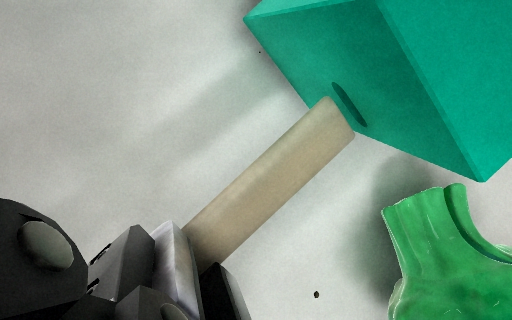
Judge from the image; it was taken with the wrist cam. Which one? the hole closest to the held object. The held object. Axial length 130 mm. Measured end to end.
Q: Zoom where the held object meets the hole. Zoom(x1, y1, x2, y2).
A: zoom(180, 30, 440, 290)
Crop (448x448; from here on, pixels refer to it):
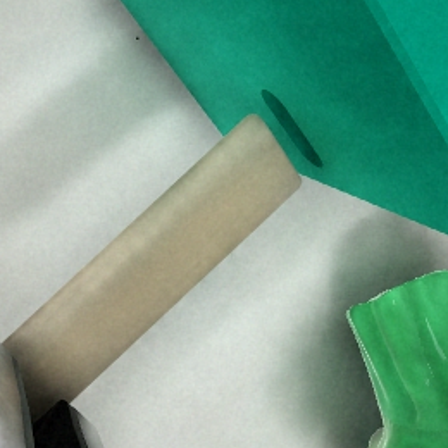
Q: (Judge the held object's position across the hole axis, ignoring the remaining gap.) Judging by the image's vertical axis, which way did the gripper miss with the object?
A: Down
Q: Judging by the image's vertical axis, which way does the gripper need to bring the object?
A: Up
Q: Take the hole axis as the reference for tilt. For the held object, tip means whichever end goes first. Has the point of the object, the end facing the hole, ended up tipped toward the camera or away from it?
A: Away from it
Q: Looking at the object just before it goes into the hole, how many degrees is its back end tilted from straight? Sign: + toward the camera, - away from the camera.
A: +6°
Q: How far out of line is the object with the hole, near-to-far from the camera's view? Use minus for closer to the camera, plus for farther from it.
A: +4 mm
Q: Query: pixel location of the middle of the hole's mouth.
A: [292, 129]
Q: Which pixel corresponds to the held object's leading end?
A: [279, 147]
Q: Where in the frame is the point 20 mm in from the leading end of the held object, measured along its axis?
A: [180, 241]
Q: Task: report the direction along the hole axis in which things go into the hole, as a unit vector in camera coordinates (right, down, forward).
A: [0.74, -0.67, 0.02]
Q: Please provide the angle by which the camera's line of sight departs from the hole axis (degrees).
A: 73
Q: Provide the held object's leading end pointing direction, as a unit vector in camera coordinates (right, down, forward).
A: [0.73, -0.68, 0.12]
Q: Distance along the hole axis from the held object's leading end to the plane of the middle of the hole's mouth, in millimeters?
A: 2 mm
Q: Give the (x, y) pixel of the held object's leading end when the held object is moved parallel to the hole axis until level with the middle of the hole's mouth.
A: [289, 138]
